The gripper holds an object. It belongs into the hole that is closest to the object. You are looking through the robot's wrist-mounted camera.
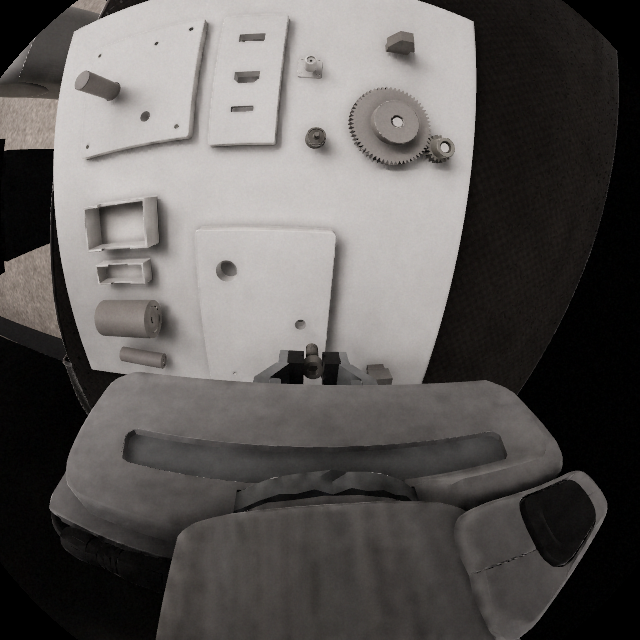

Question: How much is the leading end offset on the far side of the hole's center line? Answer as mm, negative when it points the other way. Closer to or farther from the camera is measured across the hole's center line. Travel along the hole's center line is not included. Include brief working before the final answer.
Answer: Leading end at (311, 348), hole at (300, 324)
Gap along the axis ≈ 39.7 mm
Pushed straight in, it lands at (309, 321)
Its miss has a component of 2.7 px towards the camera
Scale that way ≈ 1.1 px/mm
Offset = 2.7 / 1.1 = 2.5 mm
So: -2.5
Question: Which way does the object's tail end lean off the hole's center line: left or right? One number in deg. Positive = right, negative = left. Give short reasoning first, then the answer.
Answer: Leading end at (311, 348)
20 mm back along its center line: (312, 363)
If it were straight, that would be at (313, 365)
The difference has a component of 0.7 px left
At about 1.61 px/mm, that's 0.7 / 1.61 = 0.4 mm
Its tail end leans asin(0.4 / 20) = 1° that way, so its leading end points right
So: -1
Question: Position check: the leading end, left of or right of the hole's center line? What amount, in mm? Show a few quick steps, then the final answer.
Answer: Leading end at (311, 348), hole at (300, 324)
Gap along the axis ≈ 39.7 mm
Pushed straight in, it lands at (309, 321)
Its miss has a component of 9.2 px right
Scale that way ≈ 1.23 px/mm
Offset = 9.2 / 1.23 = 7.5 mm
So: Right, 7.5 mm
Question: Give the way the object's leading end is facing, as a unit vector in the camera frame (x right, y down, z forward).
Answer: [-0.05, -0.38, 0.92]
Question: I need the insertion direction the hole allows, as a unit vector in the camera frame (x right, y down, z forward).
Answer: [-0.07, -0.45, 0.89]
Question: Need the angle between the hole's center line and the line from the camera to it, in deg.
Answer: 28°
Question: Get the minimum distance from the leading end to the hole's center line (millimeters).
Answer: 7.9 mm
